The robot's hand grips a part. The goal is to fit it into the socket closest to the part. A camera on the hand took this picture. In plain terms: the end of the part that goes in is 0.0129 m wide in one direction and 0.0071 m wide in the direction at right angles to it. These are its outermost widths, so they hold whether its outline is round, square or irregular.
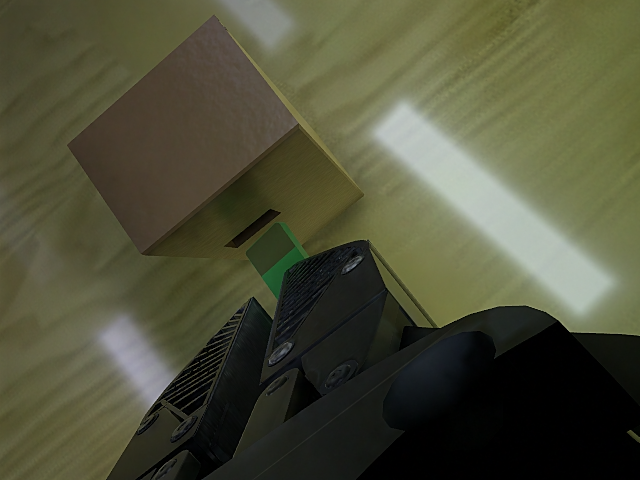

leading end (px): (263, 233)
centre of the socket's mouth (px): (253, 229)
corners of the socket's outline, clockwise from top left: (223, 246), (270, 208), (281, 212), (237, 248)
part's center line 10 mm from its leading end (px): (284, 262)
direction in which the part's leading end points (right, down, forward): [-0.58, -0.81, 0.06]
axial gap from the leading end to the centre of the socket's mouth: 2.8 mm
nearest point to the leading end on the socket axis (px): (258, 237)
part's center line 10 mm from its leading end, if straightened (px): (284, 261)
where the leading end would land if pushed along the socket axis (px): (257, 225)

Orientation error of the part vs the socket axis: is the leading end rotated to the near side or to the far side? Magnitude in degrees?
near side, 6 deg

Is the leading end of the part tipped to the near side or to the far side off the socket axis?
near side

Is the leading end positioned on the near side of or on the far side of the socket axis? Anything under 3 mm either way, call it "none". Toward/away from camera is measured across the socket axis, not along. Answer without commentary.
none
